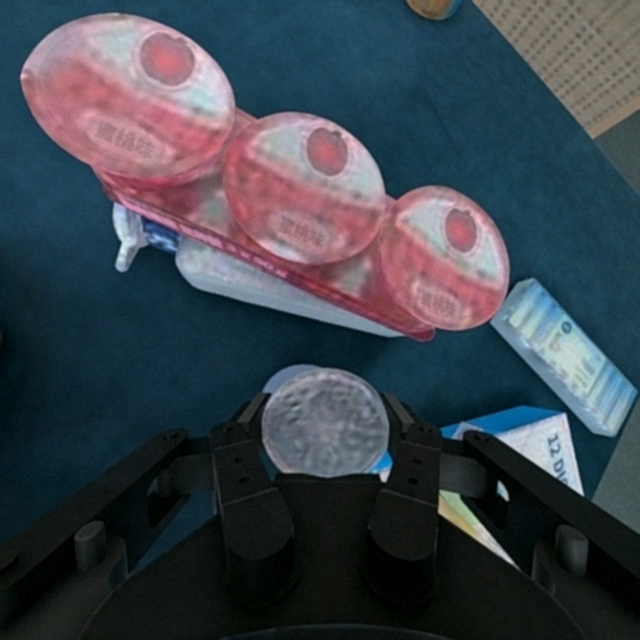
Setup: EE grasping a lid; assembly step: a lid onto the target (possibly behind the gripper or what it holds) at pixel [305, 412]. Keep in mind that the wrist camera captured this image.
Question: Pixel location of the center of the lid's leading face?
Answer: (324, 425)

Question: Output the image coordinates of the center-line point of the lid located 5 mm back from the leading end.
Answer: (324, 431)

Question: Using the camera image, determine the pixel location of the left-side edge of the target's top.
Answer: (257, 414)

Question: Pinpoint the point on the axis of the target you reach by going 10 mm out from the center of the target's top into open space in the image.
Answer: (308, 415)

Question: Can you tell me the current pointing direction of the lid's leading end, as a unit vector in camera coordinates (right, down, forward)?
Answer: [0.00, -0.21, 0.98]

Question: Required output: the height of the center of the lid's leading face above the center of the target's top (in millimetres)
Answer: 37.4 mm

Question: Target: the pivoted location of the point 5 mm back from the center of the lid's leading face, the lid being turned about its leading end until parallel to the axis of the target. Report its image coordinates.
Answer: (327, 427)

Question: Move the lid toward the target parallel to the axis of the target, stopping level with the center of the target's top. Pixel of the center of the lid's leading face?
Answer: (309, 411)

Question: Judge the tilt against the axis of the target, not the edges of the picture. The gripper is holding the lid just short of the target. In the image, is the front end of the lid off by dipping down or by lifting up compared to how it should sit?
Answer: up

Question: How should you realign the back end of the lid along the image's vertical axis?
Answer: Tilt it up

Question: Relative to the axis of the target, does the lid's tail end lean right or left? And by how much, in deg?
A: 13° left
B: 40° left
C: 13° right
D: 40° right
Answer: A

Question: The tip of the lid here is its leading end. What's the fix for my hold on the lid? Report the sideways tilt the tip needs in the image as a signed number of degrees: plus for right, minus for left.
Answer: -13°
